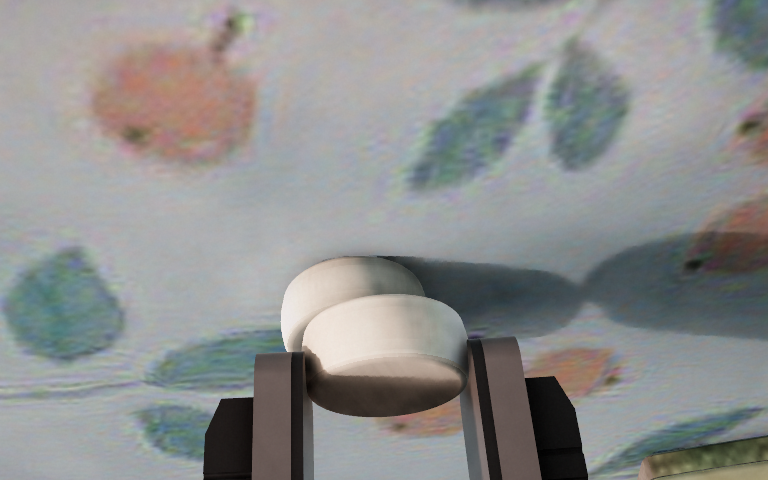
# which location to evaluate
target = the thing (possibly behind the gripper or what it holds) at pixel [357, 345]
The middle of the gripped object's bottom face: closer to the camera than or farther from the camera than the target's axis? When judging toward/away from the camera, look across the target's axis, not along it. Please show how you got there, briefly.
Leading end at (383, 327), target at (357, 345)
Gap along the axis ≈ 5.3 mm
Pushed straight on, it lands at (380, 298)
Its miss has a component of 44.2 px closer to the camera
Scale that way ≈ 3.41 px/mm
Offset = 44.2 / 3.41 = 13.0 mm
Answer: Closer
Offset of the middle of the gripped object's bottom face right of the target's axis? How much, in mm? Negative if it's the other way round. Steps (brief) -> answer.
Leading end at (383, 327), target at (357, 345)
Gap along the axis ≈ 5.3 mm
Pushed straight on, it lands at (380, 298)
Its miss has a component of 27.1 px right
Scale that way ≈ 6.27 px/mm
Offset = 27.1 / 6.27 = 4.3 mm
Answer: 4.3
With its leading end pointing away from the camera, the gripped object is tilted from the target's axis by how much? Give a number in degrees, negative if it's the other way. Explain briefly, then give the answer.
If it were straight, the gripped object would be seen about 58° from end-on
It's seen about 65° from end-on
Its back end leans 65 - 58 = 7° farther from the camera, so its leading end points closer to the camera
Answer: -7
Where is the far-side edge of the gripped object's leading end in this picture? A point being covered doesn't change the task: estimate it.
(385, 359)
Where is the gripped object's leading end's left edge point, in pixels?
(303, 333)
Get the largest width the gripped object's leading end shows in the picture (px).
160 px
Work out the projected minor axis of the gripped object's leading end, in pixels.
69 px
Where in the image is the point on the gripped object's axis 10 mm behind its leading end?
(388, 390)
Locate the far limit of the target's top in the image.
(361, 380)
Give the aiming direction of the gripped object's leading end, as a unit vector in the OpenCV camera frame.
[-0.07, -0.86, 0.51]
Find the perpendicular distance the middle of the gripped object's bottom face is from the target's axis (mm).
13.7 mm
